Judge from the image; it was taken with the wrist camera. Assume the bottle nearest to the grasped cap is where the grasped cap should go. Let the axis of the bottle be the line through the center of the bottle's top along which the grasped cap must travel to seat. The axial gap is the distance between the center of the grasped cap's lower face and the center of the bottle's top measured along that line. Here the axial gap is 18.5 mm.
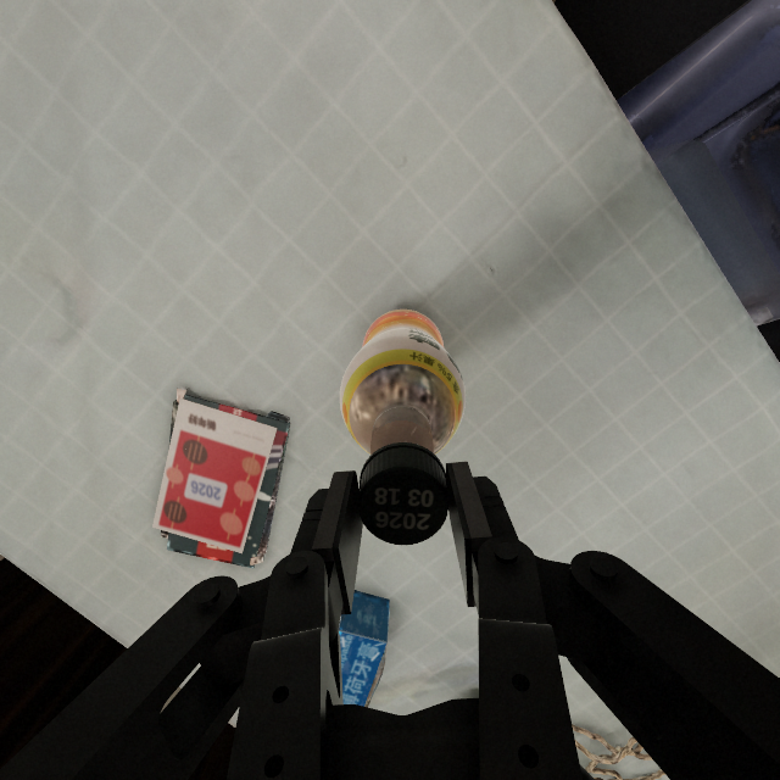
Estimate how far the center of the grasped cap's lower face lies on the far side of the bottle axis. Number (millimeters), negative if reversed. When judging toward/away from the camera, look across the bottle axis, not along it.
3
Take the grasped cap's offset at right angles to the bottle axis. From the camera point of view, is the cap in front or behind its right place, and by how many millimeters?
Behind, 3 mm
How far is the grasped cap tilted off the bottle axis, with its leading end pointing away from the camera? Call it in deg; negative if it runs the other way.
-1
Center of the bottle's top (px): [401, 449]
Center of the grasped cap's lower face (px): [403, 481]
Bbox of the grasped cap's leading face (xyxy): [360, 441, 446, 518]
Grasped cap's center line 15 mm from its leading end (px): [403, 506]
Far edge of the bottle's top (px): [401, 478]
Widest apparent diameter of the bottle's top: 63 px
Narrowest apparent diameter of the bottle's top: 57 px
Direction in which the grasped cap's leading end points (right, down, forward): [0.03, -0.31, 0.95]
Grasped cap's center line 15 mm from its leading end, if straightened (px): [403, 505]
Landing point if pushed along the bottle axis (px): [403, 457]
